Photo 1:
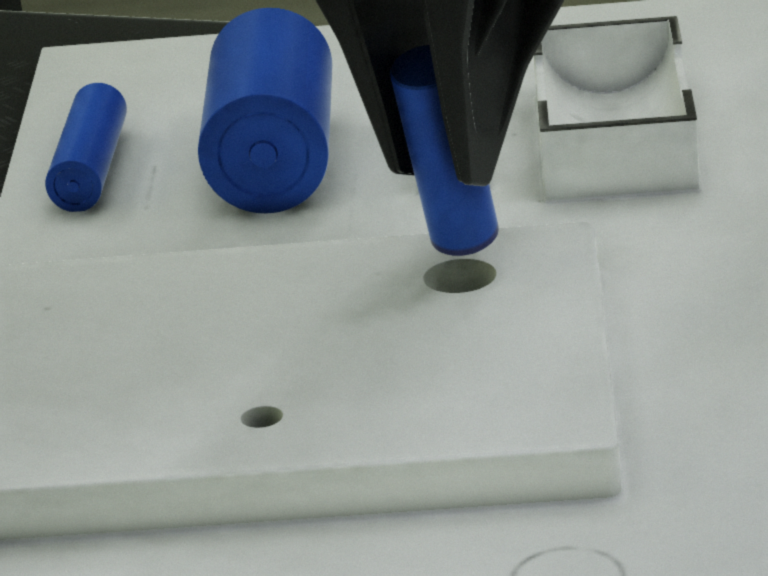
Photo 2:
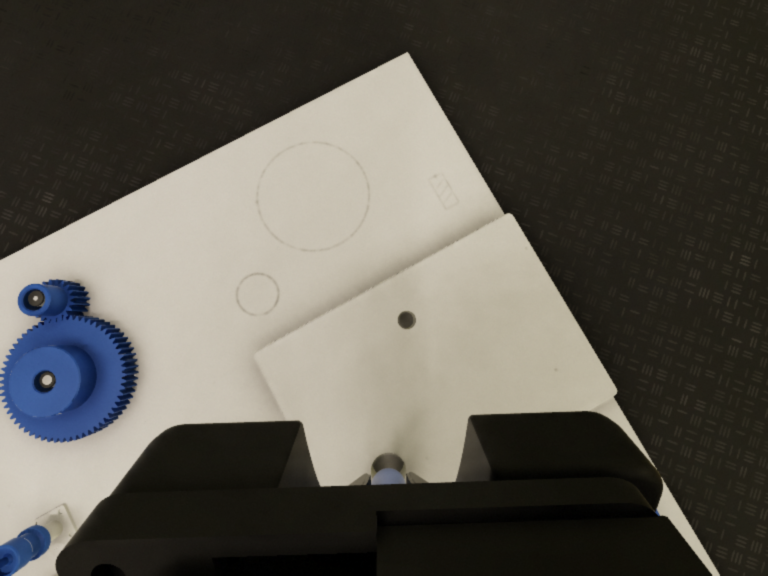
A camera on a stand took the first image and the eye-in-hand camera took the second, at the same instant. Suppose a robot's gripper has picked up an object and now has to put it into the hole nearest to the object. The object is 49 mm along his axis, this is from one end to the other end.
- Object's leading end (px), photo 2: (388, 487)
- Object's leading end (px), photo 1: (464, 234)
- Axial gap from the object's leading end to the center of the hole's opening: 9.0 mm

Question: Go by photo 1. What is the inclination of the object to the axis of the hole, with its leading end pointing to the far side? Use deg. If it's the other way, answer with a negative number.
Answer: 13

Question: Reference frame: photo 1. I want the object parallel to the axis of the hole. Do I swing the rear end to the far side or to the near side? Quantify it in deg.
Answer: Far side, 13°
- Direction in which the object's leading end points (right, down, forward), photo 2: [0.01, 0.34, 0.94]
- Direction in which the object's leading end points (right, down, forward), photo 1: [0.19, 0.74, 0.64]

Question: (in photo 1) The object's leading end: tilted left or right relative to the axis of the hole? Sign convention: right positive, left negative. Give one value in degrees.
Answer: 6

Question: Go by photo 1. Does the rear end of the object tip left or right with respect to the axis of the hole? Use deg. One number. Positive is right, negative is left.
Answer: -6
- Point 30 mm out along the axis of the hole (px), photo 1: (449, 158)
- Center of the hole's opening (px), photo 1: (459, 275)
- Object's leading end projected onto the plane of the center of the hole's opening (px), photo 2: (388, 478)
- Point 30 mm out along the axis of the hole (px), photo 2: (390, 501)
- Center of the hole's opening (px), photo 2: (388, 471)

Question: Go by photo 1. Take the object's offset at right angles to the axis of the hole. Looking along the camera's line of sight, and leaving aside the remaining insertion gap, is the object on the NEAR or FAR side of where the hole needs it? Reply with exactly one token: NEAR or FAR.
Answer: FAR

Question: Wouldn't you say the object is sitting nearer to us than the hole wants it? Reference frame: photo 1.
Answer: No
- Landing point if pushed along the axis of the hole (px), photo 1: (467, 268)

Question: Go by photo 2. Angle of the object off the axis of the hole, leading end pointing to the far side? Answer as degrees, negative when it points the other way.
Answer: 14

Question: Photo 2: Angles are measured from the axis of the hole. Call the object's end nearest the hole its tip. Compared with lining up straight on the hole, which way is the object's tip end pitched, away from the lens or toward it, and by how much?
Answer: Away from the lens, 14°
